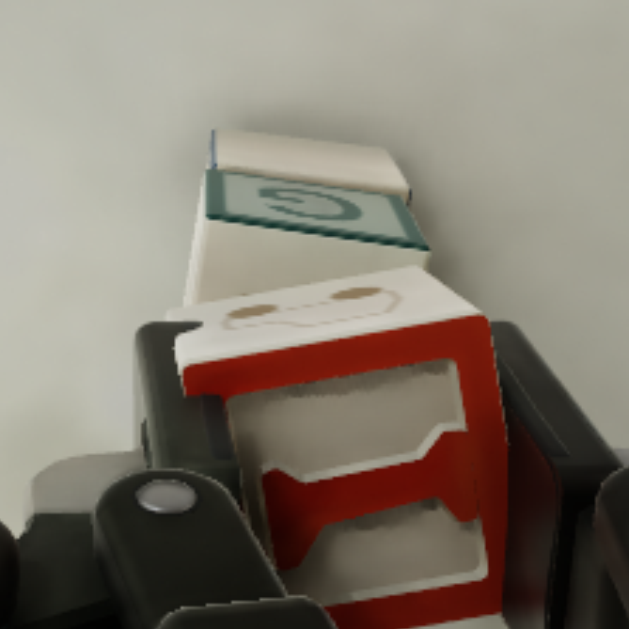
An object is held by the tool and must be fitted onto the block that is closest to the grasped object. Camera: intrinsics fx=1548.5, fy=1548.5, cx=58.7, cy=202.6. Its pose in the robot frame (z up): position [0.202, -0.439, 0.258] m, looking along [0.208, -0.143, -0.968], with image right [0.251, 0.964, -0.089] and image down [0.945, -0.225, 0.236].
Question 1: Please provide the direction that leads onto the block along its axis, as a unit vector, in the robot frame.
[0.00, 0.00, -1.00]
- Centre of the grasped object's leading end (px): (312, 411)
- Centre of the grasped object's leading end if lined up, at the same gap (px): (314, 413)
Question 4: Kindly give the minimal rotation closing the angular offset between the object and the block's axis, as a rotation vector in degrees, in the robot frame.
[6, 6, 0]
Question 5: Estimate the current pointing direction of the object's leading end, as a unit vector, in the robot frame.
[0.10, -0.10, -0.99]
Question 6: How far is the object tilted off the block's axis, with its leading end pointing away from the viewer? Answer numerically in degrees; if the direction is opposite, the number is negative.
6
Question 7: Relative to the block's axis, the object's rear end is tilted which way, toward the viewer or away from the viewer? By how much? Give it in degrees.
Toward, 6°
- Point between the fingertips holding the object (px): (315, 401)
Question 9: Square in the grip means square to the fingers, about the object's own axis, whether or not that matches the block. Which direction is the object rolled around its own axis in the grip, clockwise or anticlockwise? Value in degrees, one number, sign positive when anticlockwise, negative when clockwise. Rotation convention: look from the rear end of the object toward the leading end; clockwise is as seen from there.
10
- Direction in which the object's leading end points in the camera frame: [0.01, -0.12, 0.99]
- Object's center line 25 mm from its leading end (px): (349, 473)
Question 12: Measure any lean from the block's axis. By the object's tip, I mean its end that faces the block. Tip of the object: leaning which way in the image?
Left
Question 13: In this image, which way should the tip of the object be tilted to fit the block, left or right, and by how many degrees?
Right, 6 degrees
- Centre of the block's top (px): (299, 339)
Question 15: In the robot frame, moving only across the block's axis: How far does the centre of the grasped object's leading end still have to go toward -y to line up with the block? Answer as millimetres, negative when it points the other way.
-0.2
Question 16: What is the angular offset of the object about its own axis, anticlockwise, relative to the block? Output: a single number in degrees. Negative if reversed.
18
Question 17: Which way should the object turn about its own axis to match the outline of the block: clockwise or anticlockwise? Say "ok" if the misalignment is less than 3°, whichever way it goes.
Clockwise
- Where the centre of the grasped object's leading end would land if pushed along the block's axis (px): (298, 337)
